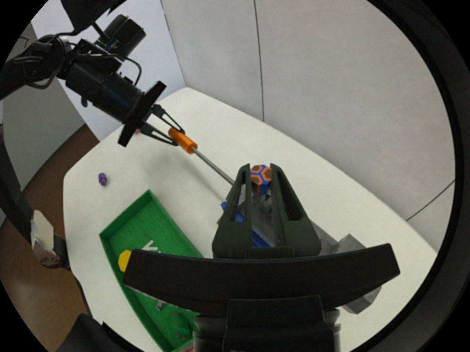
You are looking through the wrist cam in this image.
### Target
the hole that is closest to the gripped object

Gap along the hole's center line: 2.7 mm
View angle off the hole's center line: 29°
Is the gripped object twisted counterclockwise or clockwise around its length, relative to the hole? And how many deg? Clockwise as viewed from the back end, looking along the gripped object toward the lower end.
Hard to tell from this view: probably between 9° clockwise and 22° counterclockwise. A closer look or another angle would help.
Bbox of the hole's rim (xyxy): [258, 190, 271, 201]
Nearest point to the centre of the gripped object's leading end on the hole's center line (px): (265, 194)
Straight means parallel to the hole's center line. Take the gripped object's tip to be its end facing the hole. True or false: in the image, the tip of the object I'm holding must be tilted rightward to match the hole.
True
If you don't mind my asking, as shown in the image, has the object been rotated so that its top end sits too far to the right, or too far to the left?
Its top end sits 3° too far to the right.
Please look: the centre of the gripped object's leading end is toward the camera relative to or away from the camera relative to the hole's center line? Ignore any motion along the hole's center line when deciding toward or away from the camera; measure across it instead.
Toward
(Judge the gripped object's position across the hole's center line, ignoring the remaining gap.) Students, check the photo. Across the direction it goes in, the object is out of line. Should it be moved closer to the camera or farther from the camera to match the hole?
Farther
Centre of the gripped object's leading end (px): (259, 201)
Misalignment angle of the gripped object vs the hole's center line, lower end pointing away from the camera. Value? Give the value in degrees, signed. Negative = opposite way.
1
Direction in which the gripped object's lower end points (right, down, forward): [0.09, 0.56, 0.82]
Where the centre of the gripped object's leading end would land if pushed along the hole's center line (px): (259, 203)
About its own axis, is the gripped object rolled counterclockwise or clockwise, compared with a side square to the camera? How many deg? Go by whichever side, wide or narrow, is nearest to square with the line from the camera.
Unclear from this view: somewhere between 54° clockwise and 24° clockwise. I'd look again from closer, or from another side.
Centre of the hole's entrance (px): (265, 196)
